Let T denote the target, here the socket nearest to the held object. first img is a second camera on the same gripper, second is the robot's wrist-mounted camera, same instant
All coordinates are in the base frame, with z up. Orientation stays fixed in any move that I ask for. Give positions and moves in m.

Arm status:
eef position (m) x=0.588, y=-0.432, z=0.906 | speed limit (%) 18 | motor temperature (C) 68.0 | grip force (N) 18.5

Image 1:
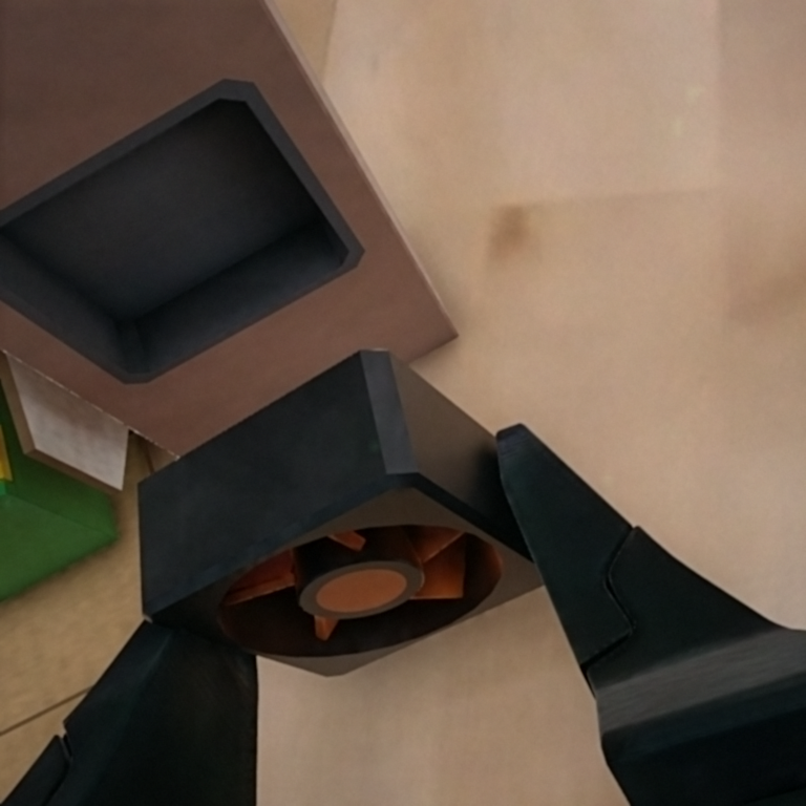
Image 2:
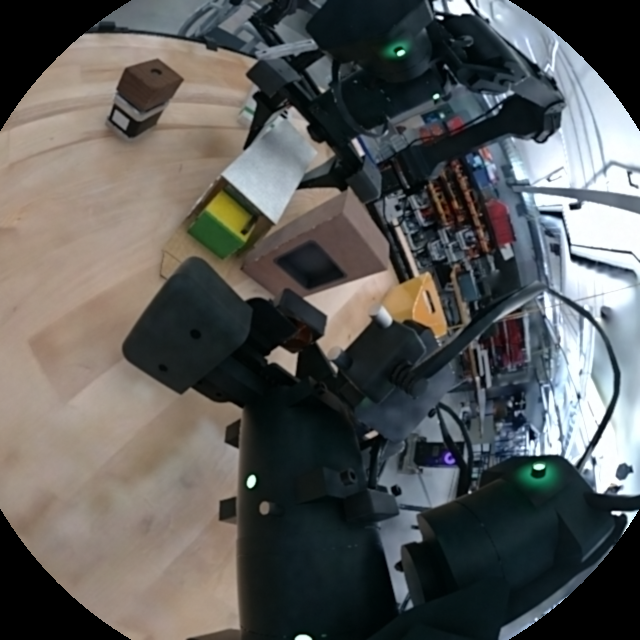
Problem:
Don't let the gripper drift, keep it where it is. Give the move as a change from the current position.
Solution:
x=0.000, y=0.000, z=0.000
